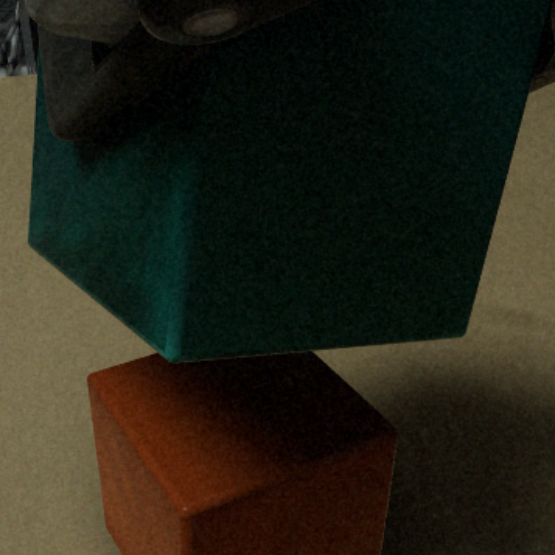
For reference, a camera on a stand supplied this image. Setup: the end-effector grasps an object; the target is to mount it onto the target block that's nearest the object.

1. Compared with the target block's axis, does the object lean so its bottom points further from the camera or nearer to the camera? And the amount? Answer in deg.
14 deg nearer
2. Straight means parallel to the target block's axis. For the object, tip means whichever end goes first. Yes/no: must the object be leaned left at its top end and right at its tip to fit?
yes
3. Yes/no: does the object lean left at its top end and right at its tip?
no
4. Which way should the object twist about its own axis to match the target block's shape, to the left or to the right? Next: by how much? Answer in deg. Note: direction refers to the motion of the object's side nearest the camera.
2 deg left
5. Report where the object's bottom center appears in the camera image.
(236, 291)
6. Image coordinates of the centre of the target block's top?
(235, 399)
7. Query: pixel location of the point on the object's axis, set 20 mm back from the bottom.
(257, 162)
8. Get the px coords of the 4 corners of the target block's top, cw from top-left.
(82, 371), (276, 312), (403, 429), (180, 515)
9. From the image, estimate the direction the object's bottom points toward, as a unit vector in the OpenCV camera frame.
[-0.14, 0.92, 0.35]
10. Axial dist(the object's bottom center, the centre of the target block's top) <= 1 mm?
No
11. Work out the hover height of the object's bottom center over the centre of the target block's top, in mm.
21
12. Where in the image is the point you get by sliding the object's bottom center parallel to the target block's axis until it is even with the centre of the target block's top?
(236, 398)
